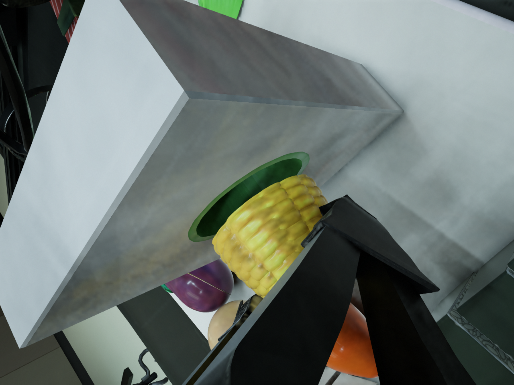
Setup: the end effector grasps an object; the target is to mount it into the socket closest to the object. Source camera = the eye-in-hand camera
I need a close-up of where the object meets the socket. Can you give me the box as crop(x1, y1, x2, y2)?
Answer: crop(160, 110, 340, 290)
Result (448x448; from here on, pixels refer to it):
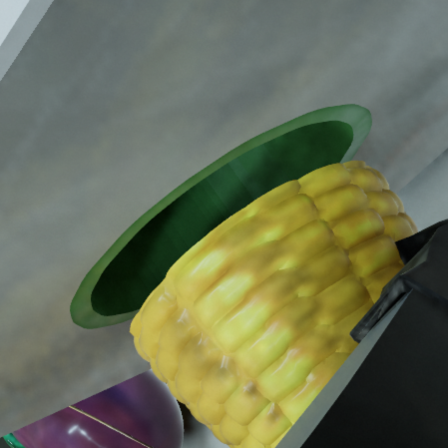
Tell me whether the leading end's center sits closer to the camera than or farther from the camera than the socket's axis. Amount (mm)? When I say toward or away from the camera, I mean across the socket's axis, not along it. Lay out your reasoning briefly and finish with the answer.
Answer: Leading end at (254, 259), socket at (223, 223)
Gap along the axis ≈ 5.4 mm
Pushed straight in, it lands at (231, 227)
Its miss has a component of 7.7 px farther from the camera
Scale that way ≈ 1.84 px/mm
Offset = 7.7 / 1.84 = 4.2 mm
=> 4.2 mm farther
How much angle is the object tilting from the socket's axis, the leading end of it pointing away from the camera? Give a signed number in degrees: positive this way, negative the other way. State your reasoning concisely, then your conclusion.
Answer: If it were straight, the object would be seen about 78° from end-on
It's seen about 74° from end-on
Its back end leans 78 - 74 = 4° closer to the camera, so its leading end points farther from the camera
=> 4
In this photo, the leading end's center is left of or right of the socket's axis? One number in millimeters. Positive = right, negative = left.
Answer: 0.6
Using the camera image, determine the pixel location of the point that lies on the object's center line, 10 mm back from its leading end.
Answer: (297, 319)
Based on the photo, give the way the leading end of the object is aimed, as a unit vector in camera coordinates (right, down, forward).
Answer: [-0.56, -0.76, 0.33]
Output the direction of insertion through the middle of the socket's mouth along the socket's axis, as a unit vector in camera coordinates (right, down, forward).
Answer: [-0.56, -0.79, 0.26]
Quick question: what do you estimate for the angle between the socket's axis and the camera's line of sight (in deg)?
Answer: 76
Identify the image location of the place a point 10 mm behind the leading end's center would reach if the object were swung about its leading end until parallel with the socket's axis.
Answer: (297, 320)
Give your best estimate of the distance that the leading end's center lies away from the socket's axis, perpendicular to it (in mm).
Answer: 4.2
